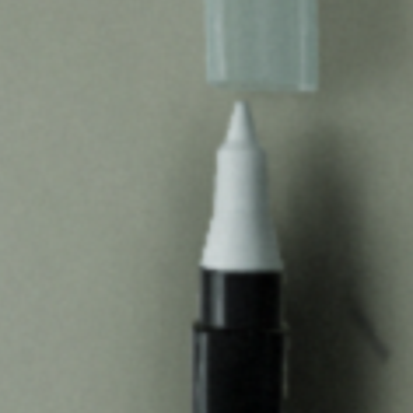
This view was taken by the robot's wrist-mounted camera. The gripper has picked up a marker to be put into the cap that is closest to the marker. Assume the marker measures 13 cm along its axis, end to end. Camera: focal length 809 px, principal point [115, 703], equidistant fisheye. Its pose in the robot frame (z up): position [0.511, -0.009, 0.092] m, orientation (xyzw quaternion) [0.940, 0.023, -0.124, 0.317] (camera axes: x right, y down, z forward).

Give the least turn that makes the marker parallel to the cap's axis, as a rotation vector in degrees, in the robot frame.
[0, 0, 0]
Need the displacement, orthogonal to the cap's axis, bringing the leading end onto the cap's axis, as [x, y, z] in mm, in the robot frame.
[1.9, 0.0, -1.9]
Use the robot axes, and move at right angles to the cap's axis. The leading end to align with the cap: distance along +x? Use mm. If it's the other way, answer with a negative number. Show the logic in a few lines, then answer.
Move right ≈ 2.1 mm, along [1.00, 0.00, -0.09]
Move to the far side ≈ 1.7 mm, along [-0.09, 0.01, -1.00]
x: 2.1 × 1.0 + 1.7 × -0.09 = 1.9 mm
Final answer: 1.9
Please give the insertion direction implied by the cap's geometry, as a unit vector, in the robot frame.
[0.00, 1.00, 0.01]
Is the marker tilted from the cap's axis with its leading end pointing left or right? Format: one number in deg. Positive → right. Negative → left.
0
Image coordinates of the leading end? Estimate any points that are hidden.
[242, 99]
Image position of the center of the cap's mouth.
[263, 86]
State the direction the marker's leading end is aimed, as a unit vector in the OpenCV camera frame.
[-0.03, -0.79, -0.61]
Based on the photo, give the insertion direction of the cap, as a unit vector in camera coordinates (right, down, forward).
[-0.04, -0.79, -0.61]
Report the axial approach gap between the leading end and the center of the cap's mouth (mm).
1.7 mm
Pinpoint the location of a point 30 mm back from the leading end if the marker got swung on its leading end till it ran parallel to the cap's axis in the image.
[240, 384]
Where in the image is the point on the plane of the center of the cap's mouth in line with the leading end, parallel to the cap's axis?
[242, 83]
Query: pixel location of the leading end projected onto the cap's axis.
[263, 102]
